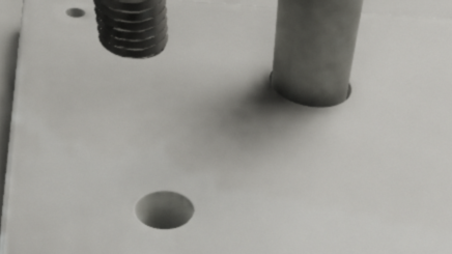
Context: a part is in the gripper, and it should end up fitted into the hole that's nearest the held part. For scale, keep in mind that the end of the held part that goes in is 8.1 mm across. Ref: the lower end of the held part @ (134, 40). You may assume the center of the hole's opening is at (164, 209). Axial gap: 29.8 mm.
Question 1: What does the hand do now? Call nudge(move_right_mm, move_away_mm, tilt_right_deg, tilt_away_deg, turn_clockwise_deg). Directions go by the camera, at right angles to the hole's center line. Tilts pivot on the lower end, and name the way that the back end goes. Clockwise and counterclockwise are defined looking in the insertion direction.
nudge(2.3, 0.9, 0, 7, 0)
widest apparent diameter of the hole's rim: 58 px
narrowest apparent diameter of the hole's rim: 37 px
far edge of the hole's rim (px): (163, 190)
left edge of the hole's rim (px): (135, 210)
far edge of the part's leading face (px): (132, 20)
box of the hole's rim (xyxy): [135, 191, 193, 228]
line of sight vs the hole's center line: 47°
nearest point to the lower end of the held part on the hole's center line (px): (152, 38)
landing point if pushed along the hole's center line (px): (149, 213)
